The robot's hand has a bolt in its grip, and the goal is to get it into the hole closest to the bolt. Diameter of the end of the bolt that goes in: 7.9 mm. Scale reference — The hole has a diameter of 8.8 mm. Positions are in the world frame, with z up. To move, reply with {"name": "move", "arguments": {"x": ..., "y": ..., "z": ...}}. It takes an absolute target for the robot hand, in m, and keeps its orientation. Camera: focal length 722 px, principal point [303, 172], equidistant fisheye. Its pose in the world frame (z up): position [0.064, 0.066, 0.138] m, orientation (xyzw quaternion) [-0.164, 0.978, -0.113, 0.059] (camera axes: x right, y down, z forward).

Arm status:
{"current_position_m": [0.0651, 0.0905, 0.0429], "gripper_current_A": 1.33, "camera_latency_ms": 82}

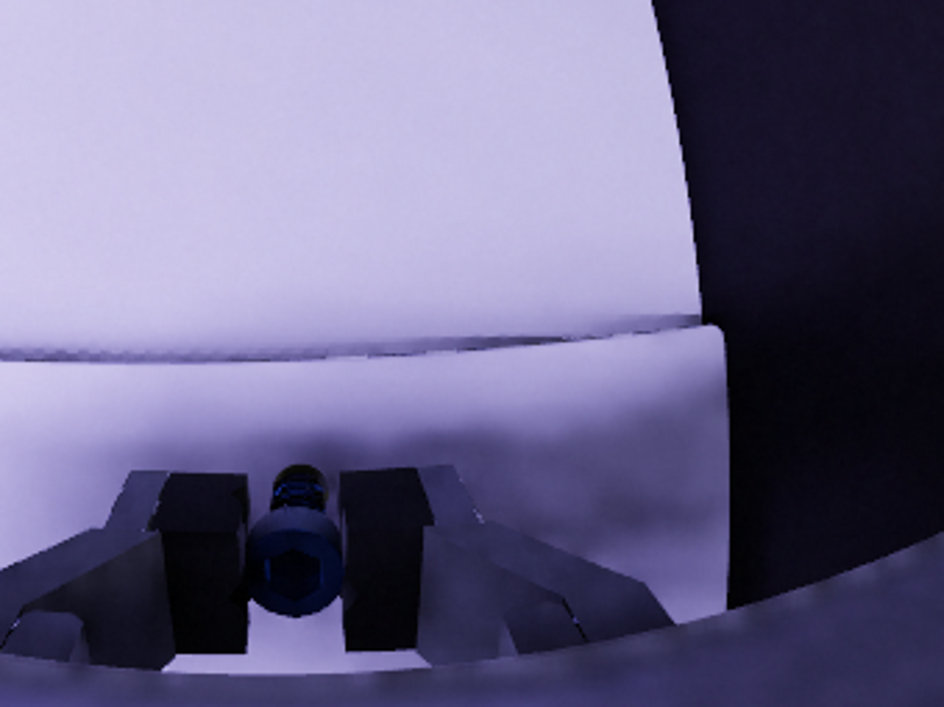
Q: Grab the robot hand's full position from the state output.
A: [0.0651, 0.0905, 0.0429]
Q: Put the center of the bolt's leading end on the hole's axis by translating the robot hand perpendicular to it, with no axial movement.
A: {"name": "move", "arguments": {"x": 0.0650, "y": 0.0909, "z": 0.0429}}
